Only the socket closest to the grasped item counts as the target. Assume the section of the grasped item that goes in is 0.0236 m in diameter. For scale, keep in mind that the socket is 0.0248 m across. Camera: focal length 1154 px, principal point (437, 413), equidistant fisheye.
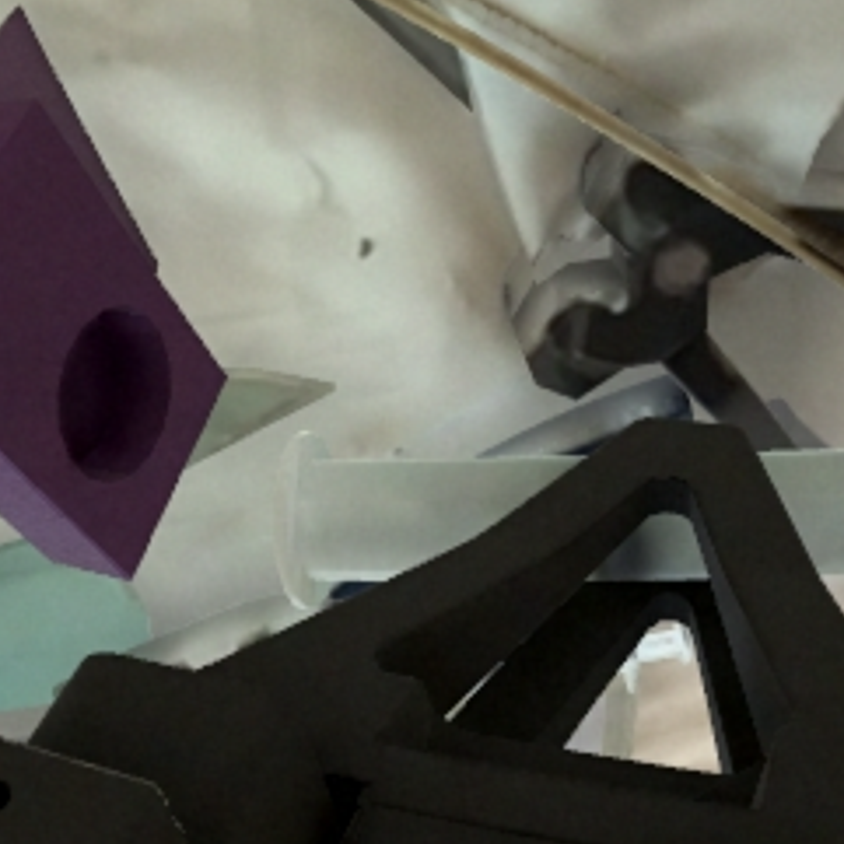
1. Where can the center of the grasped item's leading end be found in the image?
(302, 520)
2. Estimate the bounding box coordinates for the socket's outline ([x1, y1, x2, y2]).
[57, 306, 170, 481]
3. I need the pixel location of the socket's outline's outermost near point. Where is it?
(58, 381)
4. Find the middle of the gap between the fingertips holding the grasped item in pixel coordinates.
(692, 476)
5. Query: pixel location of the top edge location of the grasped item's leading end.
(302, 431)
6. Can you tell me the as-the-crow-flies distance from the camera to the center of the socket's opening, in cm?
16.4 cm
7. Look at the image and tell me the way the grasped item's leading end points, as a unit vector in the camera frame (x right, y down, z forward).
[-0.98, 0.03, 0.21]
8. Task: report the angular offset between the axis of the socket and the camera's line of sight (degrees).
50°
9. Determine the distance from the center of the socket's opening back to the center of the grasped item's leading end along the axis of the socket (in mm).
28 mm
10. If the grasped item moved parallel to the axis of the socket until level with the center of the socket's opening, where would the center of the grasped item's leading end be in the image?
(138, 489)
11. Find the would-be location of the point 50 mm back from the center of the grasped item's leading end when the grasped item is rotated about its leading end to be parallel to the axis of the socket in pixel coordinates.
(668, 582)
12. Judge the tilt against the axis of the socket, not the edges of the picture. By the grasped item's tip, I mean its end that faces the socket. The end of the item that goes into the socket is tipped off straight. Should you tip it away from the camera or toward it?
away
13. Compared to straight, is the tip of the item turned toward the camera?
Yes
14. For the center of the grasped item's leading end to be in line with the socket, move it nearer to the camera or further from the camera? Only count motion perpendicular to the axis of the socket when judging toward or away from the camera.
nearer
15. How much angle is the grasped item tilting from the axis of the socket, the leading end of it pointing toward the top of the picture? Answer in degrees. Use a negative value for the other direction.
-9
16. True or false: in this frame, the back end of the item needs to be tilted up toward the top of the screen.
False
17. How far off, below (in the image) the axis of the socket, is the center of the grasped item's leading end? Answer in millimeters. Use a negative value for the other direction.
13
